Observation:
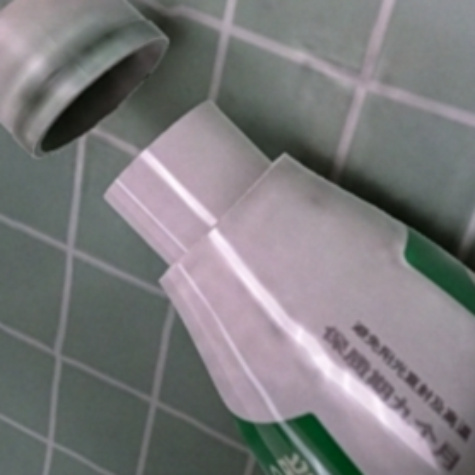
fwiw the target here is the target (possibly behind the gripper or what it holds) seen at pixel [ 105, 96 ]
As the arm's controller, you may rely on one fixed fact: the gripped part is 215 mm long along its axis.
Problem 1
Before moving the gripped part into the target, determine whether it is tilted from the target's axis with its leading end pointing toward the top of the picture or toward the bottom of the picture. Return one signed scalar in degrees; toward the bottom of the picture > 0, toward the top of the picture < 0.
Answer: -1
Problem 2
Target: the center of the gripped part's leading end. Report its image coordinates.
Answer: [159, 147]
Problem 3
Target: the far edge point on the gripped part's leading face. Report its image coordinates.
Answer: [164, 152]
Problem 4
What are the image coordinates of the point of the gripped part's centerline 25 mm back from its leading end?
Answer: [238, 228]
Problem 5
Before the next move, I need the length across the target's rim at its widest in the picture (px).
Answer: 161 px
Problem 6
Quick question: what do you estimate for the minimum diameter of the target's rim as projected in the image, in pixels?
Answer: 34 px
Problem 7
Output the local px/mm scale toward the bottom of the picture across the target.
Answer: 4.7
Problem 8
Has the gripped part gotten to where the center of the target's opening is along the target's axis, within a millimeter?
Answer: no
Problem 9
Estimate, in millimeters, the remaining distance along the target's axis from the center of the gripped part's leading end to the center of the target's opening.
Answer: 17 mm
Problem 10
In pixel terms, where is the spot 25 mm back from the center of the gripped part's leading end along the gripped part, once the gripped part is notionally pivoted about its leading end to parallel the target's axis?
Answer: [240, 226]
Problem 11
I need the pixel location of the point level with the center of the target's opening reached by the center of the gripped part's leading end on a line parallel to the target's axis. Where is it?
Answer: [105, 94]
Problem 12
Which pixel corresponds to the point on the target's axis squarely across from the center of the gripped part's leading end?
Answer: [159, 149]
